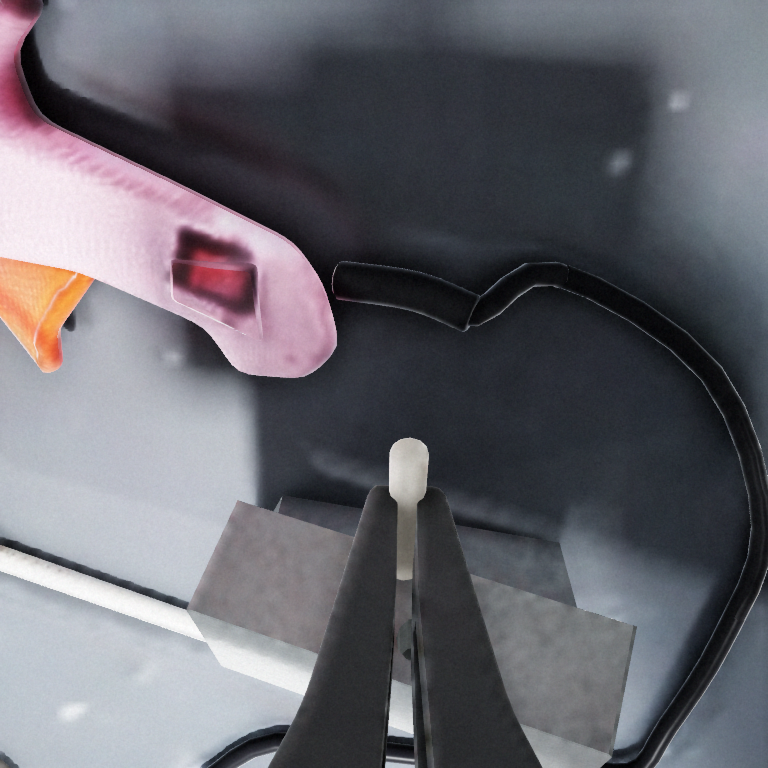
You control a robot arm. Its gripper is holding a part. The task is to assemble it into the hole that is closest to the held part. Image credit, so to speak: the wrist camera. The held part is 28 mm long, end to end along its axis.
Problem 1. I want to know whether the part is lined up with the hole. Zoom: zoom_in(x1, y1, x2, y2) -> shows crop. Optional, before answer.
zoom_in(260, 420, 570, 730)
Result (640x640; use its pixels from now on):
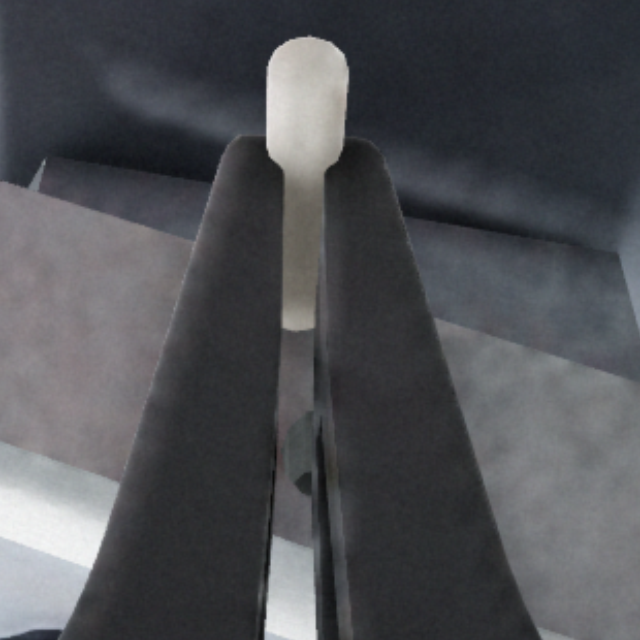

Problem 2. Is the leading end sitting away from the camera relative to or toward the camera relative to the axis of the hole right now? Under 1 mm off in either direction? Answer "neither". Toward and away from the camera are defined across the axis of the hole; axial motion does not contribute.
Away

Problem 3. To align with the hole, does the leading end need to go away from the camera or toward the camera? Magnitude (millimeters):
3.5 mm toward

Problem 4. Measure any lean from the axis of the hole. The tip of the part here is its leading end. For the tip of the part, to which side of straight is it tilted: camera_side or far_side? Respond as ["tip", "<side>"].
["tip", "camera_side"]

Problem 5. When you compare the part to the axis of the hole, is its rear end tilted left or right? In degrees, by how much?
1 degree right
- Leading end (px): (296, 304)
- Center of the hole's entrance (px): (327, 453)
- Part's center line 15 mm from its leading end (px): (302, 186)
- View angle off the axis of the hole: 16 degrees
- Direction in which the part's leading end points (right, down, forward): [-0.01, 0.64, 0.77]
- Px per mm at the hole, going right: 12.9
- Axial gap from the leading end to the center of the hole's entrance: 22.5 mm
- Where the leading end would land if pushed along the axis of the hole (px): (295, 407)
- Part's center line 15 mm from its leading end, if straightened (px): (297, 216)
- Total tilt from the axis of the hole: 8 degrees
